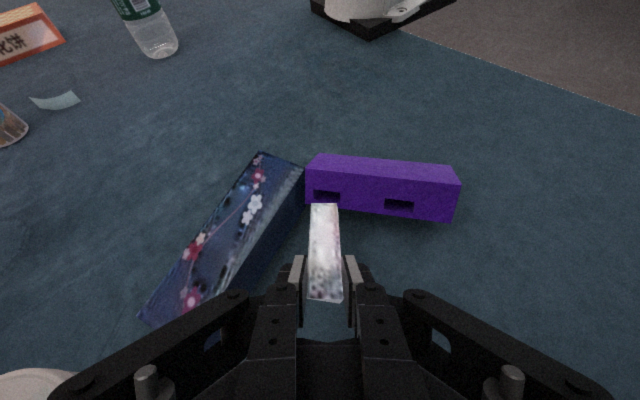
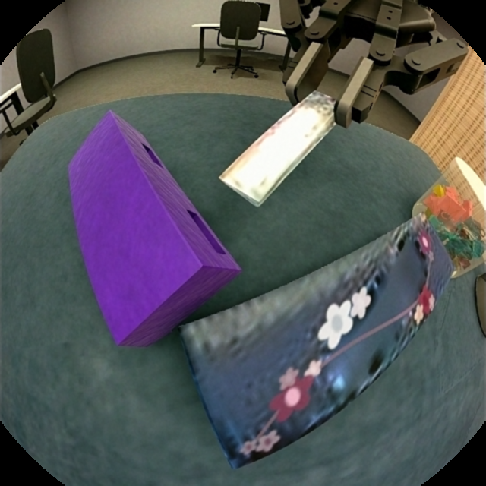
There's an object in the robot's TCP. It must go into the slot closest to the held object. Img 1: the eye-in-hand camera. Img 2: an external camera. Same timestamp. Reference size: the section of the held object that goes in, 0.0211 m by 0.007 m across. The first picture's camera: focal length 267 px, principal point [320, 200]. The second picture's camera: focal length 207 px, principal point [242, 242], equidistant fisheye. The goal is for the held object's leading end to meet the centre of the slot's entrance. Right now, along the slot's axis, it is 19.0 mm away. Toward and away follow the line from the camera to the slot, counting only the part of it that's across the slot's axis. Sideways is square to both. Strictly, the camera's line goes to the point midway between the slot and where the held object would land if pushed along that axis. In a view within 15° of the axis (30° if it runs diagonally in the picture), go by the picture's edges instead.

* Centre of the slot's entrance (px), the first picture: [326, 196]
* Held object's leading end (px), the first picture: [324, 206]
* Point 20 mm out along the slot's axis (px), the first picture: [320, 206]
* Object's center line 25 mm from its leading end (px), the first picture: [324, 229]
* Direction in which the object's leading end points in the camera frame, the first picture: [0.01, -0.63, 0.78]
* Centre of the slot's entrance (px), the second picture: [205, 231]
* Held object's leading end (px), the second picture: [238, 193]
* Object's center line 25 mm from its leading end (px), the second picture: [276, 154]
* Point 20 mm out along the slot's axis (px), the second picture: [243, 196]
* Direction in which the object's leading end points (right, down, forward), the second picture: [-0.63, 0.76, -0.16]
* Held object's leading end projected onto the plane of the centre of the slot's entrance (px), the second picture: [202, 226]
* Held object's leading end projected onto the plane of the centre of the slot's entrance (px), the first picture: [329, 196]
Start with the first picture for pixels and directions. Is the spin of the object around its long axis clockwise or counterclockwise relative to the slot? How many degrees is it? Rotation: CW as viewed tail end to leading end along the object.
Counterclockwise, 1°
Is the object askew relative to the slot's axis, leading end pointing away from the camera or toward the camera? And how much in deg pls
Toward, 7°
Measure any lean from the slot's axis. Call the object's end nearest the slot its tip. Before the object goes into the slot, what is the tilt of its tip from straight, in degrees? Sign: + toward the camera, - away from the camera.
+7°
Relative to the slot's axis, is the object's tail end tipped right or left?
Right
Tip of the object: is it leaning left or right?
Left.
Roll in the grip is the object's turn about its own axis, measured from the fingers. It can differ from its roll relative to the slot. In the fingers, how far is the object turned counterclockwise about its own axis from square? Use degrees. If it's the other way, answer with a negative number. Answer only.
1
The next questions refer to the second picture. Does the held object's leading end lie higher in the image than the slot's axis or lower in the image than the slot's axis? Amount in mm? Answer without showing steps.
Higher, 2.1 mm
